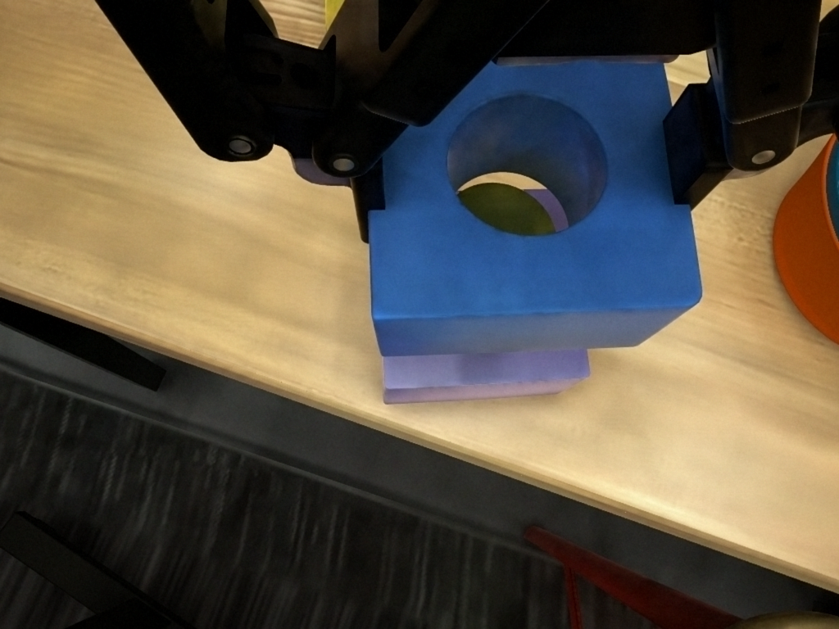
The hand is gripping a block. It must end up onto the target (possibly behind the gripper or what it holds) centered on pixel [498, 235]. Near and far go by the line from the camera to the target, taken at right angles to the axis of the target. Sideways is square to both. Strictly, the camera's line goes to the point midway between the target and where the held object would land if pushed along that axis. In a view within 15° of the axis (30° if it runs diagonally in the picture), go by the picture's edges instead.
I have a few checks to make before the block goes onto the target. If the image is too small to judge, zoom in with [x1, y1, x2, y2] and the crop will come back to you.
[330, 0, 740, 410]
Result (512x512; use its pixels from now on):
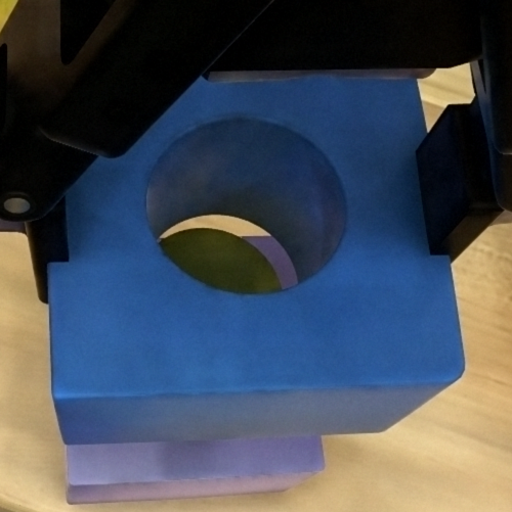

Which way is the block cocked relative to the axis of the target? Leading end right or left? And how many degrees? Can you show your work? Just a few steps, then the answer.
Leading end at (216, 285)
30 mm back along its center line: (238, 222)
If it were straight, that would be at (248, 222)
The difference has a component of 9.1 px left
At about 4.98 px/mm, that's 9.1 / 4.98 = 1.8 mm
Its upper end leans asin(1.8 / 30) = 3° that way, so its leading end points right
Final answer: right, 3 degrees

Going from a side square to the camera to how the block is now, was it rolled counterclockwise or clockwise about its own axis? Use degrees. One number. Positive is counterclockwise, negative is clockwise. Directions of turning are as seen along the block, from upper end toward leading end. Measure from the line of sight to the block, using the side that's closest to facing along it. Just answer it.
22

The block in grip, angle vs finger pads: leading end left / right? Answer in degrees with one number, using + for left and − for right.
-1

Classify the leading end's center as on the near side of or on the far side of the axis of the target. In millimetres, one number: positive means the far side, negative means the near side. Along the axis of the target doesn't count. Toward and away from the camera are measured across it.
-1.7

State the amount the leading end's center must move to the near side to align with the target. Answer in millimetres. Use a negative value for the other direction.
-1.7

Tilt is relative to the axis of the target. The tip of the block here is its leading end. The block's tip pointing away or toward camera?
away

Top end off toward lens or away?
toward
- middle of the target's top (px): (210, 294)
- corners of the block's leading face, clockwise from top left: (55, 153), (352, 144), (396, 433), (62, 446)
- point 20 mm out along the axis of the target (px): (229, 258)
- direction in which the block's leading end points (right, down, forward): [-0.01, 0.28, 0.96]
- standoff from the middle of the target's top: 8.8 mm
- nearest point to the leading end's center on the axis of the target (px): (218, 279)
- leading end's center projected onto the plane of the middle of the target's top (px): (209, 300)
